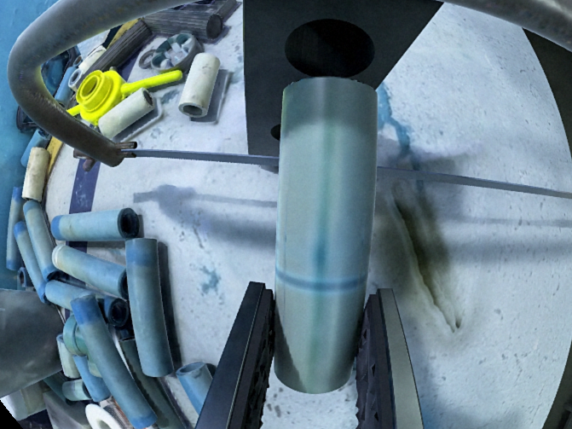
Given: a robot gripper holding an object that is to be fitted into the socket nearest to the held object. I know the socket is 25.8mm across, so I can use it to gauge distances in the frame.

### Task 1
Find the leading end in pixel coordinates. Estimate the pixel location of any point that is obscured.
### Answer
(330, 93)

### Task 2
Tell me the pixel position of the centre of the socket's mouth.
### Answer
(329, 52)

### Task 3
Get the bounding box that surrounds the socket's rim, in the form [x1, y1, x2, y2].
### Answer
[284, 19, 374, 79]

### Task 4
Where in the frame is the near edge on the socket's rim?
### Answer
(329, 18)

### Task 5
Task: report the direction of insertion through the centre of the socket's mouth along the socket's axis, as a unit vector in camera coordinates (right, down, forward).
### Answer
[0.08, -0.97, 0.23]

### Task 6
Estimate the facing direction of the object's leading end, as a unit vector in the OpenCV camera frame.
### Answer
[0.05, -1.00, -0.03]

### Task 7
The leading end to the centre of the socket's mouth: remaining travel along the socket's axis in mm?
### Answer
14.6 mm

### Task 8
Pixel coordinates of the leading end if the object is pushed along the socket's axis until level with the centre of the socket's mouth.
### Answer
(331, 53)

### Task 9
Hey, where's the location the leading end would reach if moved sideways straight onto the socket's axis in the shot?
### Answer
(328, 93)

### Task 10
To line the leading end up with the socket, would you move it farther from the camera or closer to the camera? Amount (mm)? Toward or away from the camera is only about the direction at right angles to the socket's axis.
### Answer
closer, 0.2 mm

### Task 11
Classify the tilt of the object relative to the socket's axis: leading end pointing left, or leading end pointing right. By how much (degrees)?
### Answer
0 degrees

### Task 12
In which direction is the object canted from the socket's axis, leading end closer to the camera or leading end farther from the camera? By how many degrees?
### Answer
closer, 15 degrees

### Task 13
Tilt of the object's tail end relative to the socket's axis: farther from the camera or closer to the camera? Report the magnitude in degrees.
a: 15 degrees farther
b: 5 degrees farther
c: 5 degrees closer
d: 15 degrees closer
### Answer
a
